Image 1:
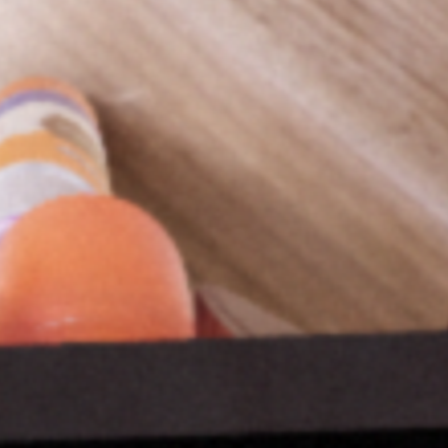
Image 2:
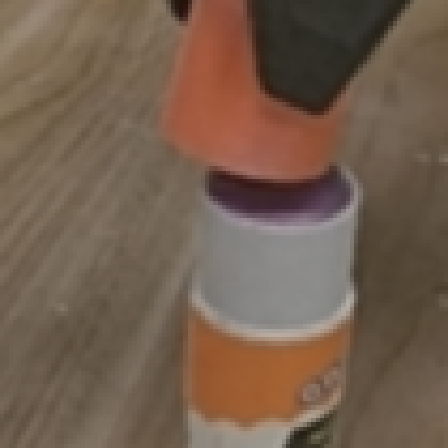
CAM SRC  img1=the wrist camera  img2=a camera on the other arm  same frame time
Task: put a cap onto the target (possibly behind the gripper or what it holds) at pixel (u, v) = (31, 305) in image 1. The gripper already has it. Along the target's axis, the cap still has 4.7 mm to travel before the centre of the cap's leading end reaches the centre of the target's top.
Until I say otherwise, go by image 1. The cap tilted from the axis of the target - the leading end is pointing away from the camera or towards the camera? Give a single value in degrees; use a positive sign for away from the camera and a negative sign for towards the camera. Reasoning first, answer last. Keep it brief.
If it were straight, the cap would be seen about 18° from end-on
It's seen about 31° from end-on
Its tail end leans 31 - 18 = 13° away from the camera, so its leading end points towards the camera
Answer: -13
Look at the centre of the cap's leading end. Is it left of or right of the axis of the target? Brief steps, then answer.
Leading end at (85, 294), target at (31, 305)
Gap along the axis ≈ 4.7 mm
Pushed straight on, it lands at (84, 282)
Its miss has a component of 53.3 px right
Scale that way ≈ 7.33 px/mm
Offset = 53.3 / 7.33 = 7.3 mm
Answer: right
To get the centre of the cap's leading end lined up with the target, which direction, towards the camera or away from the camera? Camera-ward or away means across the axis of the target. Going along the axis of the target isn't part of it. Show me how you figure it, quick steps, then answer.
Image 1: leading end at (85, 294), target at (31, 305)
Image 2: leading end at (245, 142), target at (280, 186)
Let g be the gap along the axis, d the offset away from image 1's camera, and s the offset to the right in image 1
s ≈ 7.3 mm
In image 1 it looks -1.4 mm out along the axis: 0.32 g + 0.95 d - 0.06 s = -1.4
In image 2 it looks 6.5 mm out along the axis: 0.87 g + 0.26 d + 0.43 s = 6.5
Solving: g = 4.6 mm, d = -2.6 mm
Answer: away
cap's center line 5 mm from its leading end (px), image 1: (86, 318)
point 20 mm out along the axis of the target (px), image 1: (28, 367)
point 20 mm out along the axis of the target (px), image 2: (289, 67)
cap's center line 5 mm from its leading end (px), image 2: (253, 113)
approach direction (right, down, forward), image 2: [0.00, 0.94, 0.34]
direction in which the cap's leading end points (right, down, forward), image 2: [-0.21, 0.94, 0.26]
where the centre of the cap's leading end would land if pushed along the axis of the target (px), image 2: (244, 168)
